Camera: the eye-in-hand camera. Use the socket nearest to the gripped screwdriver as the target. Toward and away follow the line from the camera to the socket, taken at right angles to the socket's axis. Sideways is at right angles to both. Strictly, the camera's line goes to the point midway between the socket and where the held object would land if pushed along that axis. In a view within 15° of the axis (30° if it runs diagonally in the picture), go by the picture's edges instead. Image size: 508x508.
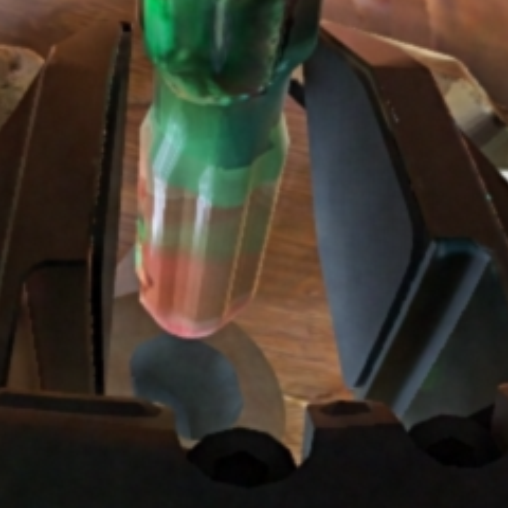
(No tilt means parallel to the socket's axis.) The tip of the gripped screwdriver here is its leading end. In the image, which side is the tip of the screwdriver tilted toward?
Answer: Right
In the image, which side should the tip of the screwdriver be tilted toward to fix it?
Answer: Left
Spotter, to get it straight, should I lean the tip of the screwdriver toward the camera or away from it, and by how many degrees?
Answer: Toward the camera, 18°
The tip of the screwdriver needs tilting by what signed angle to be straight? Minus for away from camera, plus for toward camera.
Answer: +18°
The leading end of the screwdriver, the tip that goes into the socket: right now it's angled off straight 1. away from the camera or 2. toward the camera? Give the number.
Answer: 1
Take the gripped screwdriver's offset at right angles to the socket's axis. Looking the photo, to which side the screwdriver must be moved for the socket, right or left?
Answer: Right
